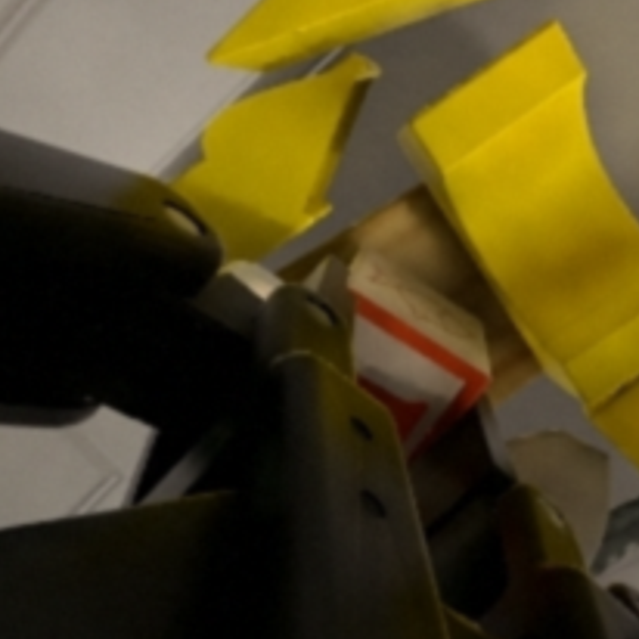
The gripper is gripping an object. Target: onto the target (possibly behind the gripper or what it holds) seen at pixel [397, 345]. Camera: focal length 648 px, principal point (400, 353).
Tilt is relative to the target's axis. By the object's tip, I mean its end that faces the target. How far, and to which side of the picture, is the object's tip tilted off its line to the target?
4° to the left

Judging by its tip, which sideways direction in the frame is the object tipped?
Left

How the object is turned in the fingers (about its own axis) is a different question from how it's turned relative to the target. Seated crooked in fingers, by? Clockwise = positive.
-10°

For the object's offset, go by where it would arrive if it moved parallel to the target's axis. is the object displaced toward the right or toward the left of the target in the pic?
toward the left

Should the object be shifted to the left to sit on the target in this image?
No

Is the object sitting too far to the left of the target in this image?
Yes

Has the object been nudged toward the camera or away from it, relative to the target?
Toward it

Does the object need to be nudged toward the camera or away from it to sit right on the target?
Away from it

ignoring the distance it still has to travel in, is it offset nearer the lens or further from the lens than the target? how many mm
nearer the lens, 2 mm
